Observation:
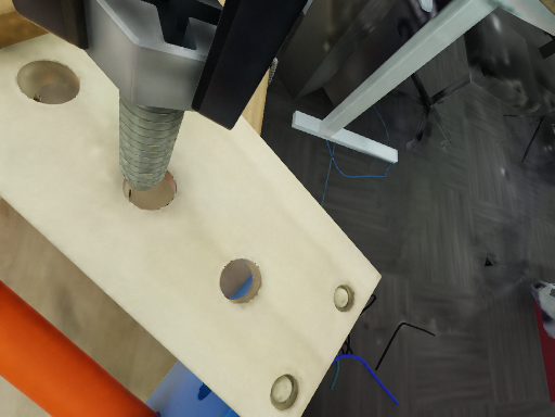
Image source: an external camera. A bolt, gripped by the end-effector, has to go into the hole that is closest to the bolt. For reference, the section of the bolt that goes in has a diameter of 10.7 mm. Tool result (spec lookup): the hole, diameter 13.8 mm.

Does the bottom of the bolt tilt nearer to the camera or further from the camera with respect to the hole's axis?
Nearer
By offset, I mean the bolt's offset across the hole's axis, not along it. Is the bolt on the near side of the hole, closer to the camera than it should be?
No
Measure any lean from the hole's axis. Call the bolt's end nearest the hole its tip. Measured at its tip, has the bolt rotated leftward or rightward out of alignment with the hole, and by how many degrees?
Leftward, 9°
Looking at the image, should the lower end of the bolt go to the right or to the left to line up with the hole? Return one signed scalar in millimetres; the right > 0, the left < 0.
2
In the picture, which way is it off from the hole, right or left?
left
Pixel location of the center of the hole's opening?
[150, 187]
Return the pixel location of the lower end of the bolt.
[141, 180]
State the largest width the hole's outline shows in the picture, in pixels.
52 px
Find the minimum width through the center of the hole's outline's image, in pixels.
44 px
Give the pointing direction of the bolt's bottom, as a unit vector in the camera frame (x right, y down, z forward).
[-0.50, 0.36, 0.79]
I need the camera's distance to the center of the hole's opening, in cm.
8.5 cm
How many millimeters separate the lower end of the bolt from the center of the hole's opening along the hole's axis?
3 mm
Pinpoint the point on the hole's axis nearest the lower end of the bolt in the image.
[150, 184]
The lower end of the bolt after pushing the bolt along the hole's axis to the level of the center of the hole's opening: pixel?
[142, 183]
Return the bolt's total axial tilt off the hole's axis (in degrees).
12 degrees
